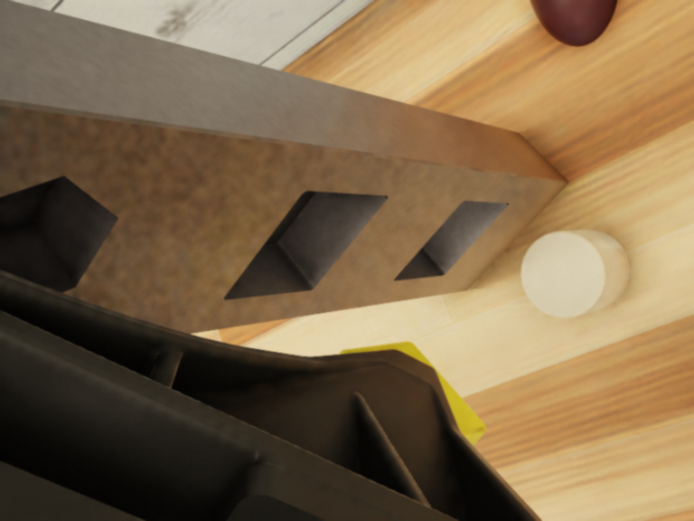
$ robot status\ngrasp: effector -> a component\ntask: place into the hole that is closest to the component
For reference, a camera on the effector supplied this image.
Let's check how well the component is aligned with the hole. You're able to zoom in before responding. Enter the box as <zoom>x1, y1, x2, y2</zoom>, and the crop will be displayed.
<zoom>130, 80, 520, 470</zoom>
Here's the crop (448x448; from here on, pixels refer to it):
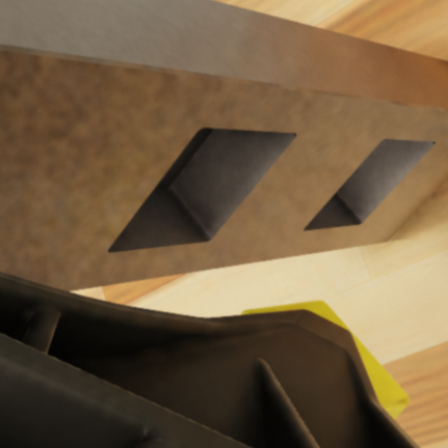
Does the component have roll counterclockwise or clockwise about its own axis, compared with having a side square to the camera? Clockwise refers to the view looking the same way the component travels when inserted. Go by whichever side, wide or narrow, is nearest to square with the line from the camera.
counterclockwise
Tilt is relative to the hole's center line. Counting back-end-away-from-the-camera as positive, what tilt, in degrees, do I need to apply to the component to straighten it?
8 degrees
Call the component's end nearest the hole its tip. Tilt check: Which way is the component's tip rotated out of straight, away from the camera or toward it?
The tip is rotated 8° away from the camera.
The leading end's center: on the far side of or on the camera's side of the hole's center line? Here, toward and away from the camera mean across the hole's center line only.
far side
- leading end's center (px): [247, 349]
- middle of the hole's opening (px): [205, 191]
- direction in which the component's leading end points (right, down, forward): [-0.57, -0.66, 0.49]
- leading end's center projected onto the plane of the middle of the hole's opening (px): [170, 248]
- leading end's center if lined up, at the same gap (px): [289, 294]
